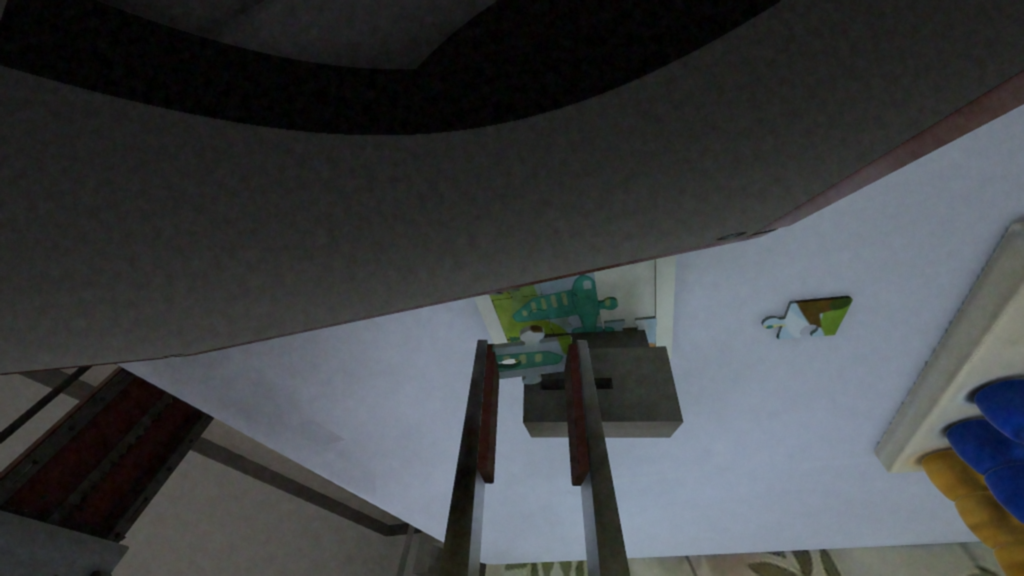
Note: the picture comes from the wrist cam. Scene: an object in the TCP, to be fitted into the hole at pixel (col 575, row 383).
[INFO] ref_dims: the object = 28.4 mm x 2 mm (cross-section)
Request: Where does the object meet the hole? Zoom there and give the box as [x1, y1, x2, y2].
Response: [390, 250, 620, 480]
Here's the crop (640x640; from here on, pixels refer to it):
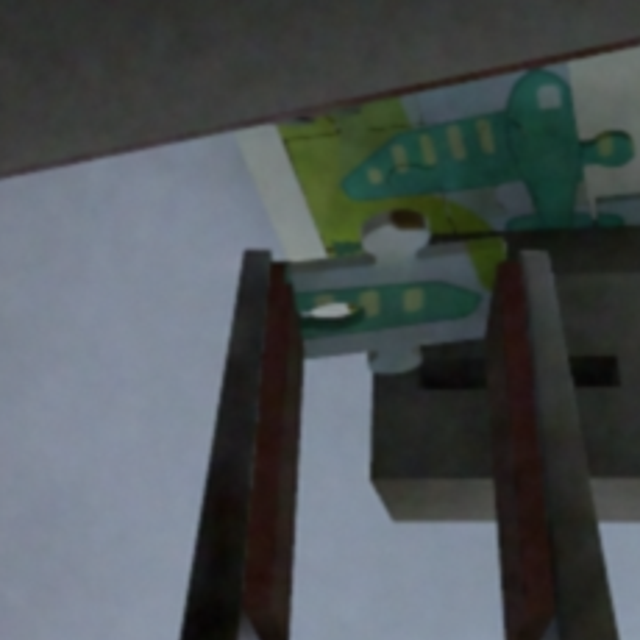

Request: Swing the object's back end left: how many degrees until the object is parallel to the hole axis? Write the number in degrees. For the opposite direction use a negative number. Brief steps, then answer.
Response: Leading end at x=394, y=367
30 mm back along its center line: x=394, y=286
If it were straight, that would be at x=366, y=289
The difference has a component of 28.1 px right
At about 7.44 px/mm, that's 28.1 / 7.44 = 3.8 mm
Its back end leans asin(3.8 / 30) = 7° that way, so its leading end points left
Answer: 7

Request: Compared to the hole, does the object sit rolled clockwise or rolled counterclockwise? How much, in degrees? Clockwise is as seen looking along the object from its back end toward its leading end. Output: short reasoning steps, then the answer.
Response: Across its leading end, its midline runs from x=374, y=370 to x=414, y=364
Matched to the hole, that would run from x=374, y=367 to x=414, y=367
So it's rolled about 9° counterclockwise
Answer: 9° counterclockwise

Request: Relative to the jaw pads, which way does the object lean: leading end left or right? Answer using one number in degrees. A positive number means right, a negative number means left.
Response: 0

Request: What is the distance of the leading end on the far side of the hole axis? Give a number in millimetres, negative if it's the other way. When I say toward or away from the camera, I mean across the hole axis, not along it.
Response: 3.9

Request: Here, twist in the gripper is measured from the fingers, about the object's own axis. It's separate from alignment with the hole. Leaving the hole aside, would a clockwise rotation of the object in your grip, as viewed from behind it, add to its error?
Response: No

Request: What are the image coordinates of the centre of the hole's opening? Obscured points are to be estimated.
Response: x=515, y=372

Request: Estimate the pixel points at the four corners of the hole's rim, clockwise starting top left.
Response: x=416, y=359, x=616, y=355, x=620, y=386, x=416, y=390

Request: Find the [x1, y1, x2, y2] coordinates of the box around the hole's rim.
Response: [416, 355, 620, 390]

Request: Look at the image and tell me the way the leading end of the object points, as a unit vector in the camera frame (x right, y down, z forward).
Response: [0.04, 0.58, 0.81]

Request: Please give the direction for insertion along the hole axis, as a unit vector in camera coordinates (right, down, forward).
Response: [0.17, 0.56, 0.81]

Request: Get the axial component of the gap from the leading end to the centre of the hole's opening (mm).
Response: 2.0

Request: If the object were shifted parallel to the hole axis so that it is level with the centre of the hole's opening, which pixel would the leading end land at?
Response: x=395, y=371
